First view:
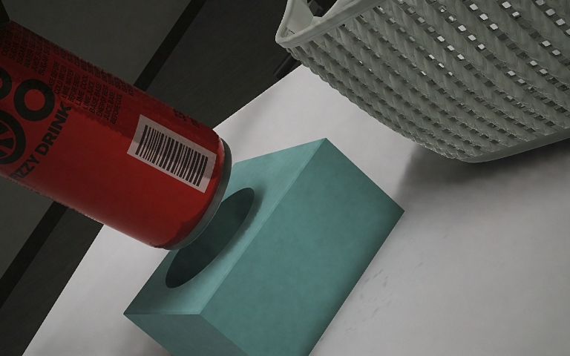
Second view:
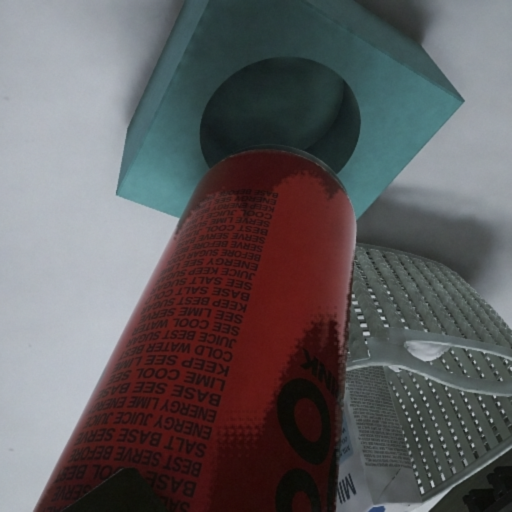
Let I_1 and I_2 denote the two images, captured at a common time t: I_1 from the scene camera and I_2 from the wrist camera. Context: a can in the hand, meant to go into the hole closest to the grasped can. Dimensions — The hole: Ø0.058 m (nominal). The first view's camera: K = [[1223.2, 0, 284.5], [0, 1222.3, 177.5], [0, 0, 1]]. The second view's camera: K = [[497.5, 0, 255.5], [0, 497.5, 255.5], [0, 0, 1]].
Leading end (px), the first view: (197, 195)
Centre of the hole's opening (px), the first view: (209, 237)
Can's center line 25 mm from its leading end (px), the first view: (148, 171)
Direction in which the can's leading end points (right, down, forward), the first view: [0.79, 0.43, 0.45]
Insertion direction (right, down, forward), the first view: [0.71, 0.64, 0.28]
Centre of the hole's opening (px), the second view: (280, 136)
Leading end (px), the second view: (275, 209)
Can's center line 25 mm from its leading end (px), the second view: (262, 255)
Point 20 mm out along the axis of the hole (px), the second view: (288, 168)
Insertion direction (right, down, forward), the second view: [-0.09, -0.70, 0.70]
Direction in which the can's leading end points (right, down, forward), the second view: [0.19, -0.66, 0.73]
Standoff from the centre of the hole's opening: 20.3 mm
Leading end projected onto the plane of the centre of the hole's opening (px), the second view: (269, 175)
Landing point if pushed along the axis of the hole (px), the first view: (231, 225)
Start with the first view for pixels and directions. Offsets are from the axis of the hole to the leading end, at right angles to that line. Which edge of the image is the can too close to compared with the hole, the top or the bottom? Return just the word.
top
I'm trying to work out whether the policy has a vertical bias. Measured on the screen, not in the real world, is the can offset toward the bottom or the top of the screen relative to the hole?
Top
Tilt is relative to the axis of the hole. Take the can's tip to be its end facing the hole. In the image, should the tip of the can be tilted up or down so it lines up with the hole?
down
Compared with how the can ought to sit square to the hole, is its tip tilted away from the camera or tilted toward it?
Away from the camera
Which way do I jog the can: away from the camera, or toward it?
away
